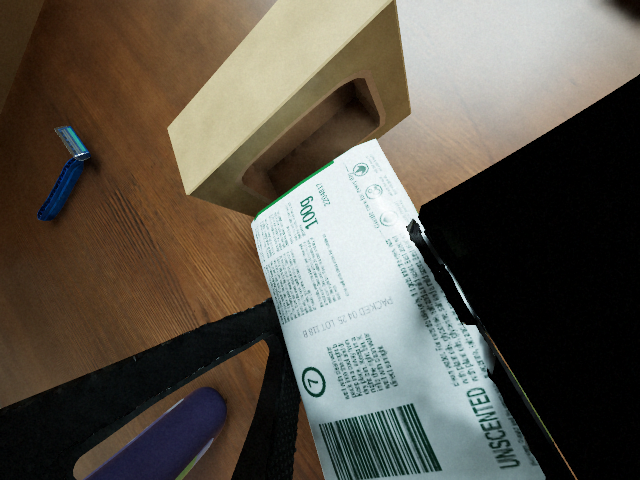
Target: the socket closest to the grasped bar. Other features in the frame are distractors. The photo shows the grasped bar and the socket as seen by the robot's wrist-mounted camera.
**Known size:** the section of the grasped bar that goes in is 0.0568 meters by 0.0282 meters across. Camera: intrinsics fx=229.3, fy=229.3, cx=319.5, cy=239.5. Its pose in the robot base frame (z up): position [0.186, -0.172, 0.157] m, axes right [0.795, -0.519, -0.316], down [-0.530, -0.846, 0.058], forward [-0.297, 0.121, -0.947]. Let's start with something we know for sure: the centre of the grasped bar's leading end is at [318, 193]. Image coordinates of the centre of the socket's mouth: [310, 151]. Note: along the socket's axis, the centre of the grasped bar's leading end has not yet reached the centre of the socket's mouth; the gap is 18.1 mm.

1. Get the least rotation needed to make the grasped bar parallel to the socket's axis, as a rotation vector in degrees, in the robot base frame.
[1, 1, 4]

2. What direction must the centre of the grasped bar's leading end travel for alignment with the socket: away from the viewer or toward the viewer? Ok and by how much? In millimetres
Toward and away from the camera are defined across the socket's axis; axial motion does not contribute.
1.4 mm toward

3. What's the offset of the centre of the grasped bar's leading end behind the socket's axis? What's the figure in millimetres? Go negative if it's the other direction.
+1.4

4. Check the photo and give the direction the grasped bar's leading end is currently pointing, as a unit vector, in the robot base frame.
[0.08, 0.96, -0.27]

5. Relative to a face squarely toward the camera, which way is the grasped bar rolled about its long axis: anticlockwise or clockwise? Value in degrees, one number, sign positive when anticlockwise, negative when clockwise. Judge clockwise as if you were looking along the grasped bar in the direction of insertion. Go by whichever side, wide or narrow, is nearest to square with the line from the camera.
+17

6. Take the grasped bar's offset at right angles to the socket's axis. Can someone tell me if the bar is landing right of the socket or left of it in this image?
It's landing left of it.

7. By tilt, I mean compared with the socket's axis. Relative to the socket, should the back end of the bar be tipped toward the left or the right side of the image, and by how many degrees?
Toward the right side, 5 degrees

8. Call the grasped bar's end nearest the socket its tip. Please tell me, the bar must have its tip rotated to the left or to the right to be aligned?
To the left.

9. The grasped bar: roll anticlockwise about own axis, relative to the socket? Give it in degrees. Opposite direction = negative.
+1

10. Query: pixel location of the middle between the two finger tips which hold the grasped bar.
[358, 290]

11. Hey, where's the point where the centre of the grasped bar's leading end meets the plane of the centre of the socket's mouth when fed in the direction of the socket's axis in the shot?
[299, 160]
